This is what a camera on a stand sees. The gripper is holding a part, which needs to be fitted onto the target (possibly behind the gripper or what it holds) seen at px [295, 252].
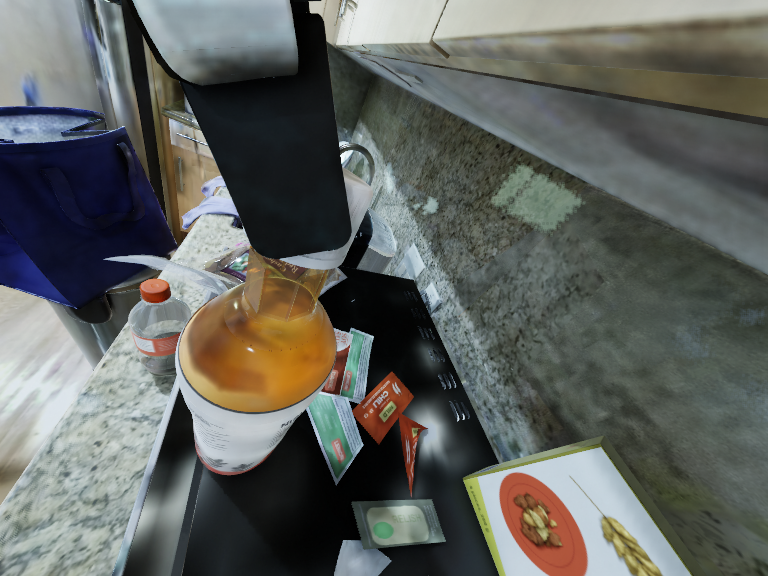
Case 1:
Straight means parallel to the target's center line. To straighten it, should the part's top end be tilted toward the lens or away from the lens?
Toward the lens, 10 degrees.
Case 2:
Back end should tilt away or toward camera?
toward
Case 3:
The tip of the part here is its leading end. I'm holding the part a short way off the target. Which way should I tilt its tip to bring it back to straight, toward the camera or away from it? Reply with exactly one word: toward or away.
away
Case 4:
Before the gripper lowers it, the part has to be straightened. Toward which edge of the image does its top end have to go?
Left
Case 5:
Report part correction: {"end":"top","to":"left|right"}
{"end":"top","to":"left"}
